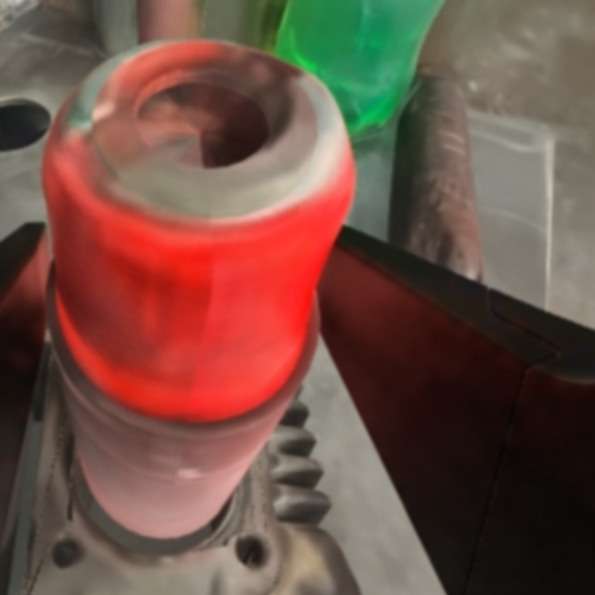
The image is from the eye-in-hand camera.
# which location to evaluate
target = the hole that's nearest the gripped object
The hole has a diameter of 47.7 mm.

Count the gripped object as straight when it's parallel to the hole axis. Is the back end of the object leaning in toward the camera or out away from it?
toward
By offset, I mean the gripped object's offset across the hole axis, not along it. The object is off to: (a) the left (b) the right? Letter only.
b
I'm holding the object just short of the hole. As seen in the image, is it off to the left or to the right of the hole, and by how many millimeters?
To the right, 0.9 mm
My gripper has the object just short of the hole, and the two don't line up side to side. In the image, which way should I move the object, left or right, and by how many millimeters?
Left, 0.9 mm
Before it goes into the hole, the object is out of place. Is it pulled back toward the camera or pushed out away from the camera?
Pushed out
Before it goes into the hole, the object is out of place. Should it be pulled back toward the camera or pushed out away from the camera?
Pulled back
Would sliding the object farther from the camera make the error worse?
Yes
